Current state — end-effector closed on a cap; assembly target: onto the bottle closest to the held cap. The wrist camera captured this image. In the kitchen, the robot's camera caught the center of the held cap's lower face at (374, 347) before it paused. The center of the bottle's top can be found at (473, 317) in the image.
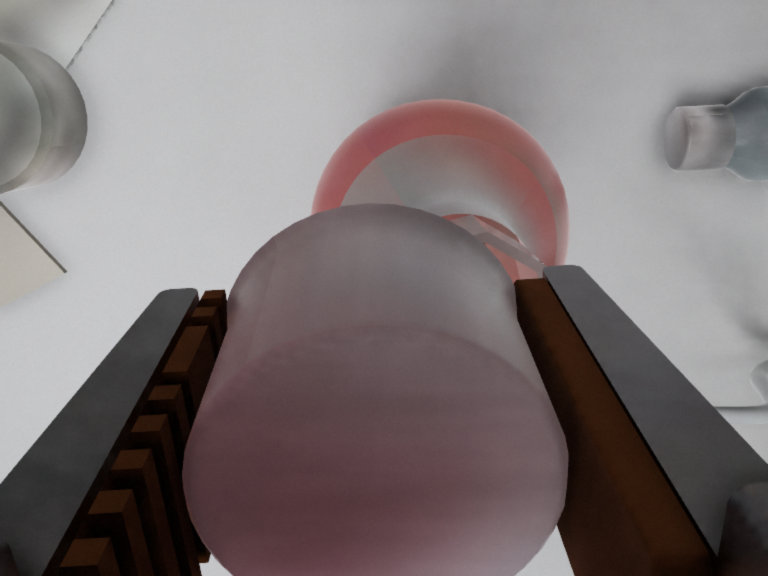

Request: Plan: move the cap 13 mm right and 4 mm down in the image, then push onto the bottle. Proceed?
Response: No. Tilt the cap's tail end 13.0° up in the image, pivoting on its leading end. Then make that move, and guide it straight on.
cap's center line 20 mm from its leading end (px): (377, 477)
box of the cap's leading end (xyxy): [222, 203, 524, 465]
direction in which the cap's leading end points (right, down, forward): [-0.02, -0.44, 0.90]
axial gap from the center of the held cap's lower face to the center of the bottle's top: 25 mm
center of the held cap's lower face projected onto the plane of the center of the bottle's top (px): (377, 292)
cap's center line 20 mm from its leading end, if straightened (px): (369, 427)
